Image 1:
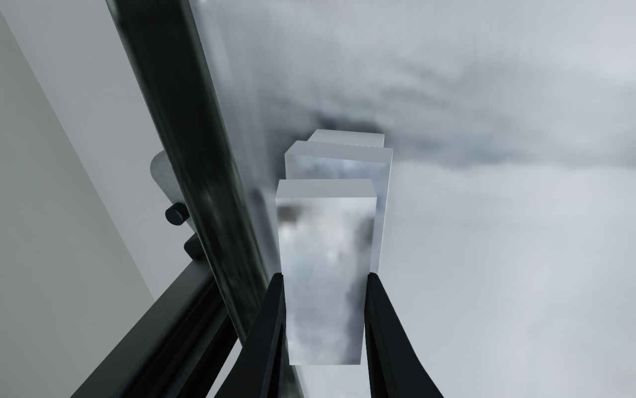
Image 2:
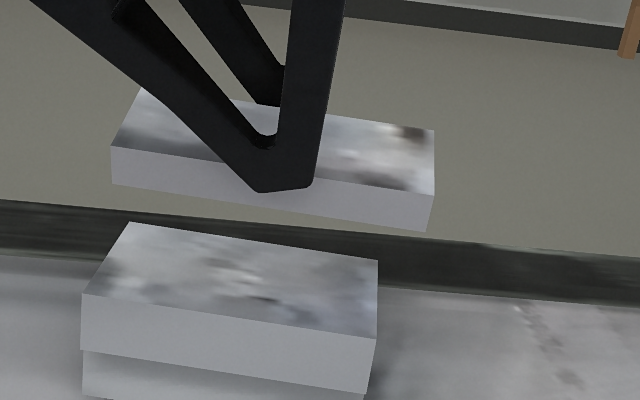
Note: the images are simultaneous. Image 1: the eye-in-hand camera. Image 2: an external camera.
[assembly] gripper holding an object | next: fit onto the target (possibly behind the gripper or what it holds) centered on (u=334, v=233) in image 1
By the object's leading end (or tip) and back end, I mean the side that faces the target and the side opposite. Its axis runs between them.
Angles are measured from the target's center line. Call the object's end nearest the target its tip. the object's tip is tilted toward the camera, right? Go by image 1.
no

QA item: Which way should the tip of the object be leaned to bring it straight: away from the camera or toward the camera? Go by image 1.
The tip should be leaned 4° toward the camera.

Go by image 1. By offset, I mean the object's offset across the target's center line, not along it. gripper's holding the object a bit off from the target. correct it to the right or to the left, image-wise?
to the left

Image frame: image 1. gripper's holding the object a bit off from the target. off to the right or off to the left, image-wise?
to the right

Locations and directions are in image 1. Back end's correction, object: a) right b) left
b

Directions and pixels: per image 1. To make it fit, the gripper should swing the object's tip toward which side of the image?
Right

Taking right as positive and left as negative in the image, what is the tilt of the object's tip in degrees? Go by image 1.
-14°

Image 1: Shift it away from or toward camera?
Away
